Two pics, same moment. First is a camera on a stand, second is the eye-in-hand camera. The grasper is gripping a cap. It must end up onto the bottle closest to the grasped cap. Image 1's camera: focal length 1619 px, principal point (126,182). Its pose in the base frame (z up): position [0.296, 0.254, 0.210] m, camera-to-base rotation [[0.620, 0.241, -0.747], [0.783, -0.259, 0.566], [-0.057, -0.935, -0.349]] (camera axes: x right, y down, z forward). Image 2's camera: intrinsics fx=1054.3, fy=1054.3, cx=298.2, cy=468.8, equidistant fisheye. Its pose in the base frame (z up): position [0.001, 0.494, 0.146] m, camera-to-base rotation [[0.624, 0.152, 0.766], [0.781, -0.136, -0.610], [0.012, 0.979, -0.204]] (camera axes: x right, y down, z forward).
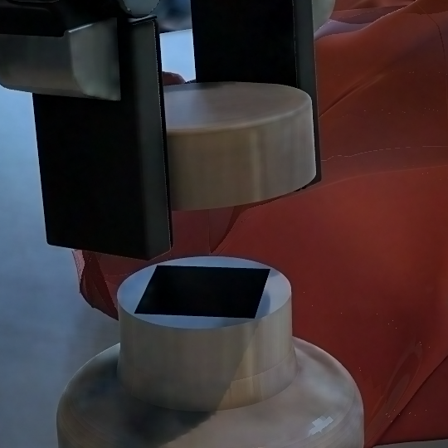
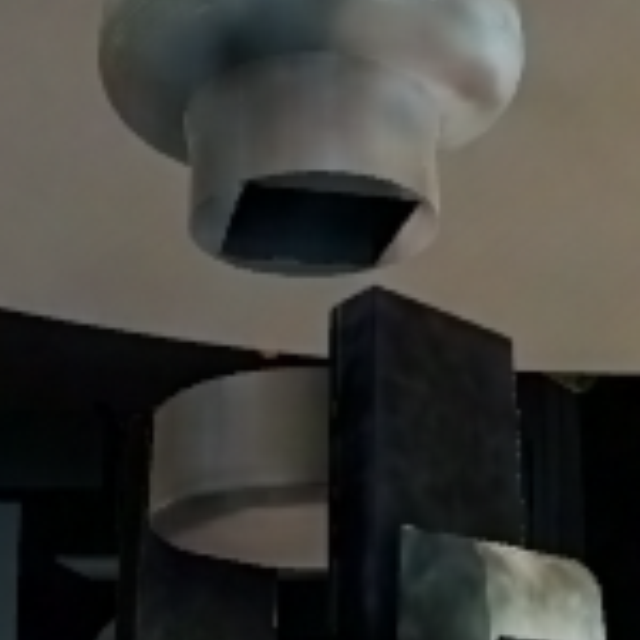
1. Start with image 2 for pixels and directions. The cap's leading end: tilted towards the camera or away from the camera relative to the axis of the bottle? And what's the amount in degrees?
6.5° away
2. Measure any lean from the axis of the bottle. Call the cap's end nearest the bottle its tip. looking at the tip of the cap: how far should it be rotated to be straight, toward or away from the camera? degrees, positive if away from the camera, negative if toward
-6.5°
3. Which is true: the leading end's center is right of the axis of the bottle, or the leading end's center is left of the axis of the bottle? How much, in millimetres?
0.4 mm left
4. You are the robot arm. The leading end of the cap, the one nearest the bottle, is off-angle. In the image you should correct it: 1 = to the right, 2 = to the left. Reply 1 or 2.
2
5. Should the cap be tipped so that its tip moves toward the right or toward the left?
Its tip should move toward the left.
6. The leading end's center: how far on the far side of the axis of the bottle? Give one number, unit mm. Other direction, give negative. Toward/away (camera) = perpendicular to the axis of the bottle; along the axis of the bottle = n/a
7.3
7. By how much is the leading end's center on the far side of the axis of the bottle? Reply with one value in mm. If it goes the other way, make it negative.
7.3
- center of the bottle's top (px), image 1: (203,290)
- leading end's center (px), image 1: (198,179)
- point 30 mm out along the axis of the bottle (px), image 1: (196,130)
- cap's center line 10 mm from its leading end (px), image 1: (194,121)
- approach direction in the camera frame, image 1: [0.06, 0.94, 0.35]
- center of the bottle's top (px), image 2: (314,229)
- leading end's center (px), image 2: (314,432)
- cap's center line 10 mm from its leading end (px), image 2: (313,510)
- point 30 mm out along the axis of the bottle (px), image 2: (318,468)
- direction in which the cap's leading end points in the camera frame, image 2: [0.02, -0.95, 0.31]
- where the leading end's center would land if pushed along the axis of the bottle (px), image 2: (311,253)
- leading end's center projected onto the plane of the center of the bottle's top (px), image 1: (204,308)
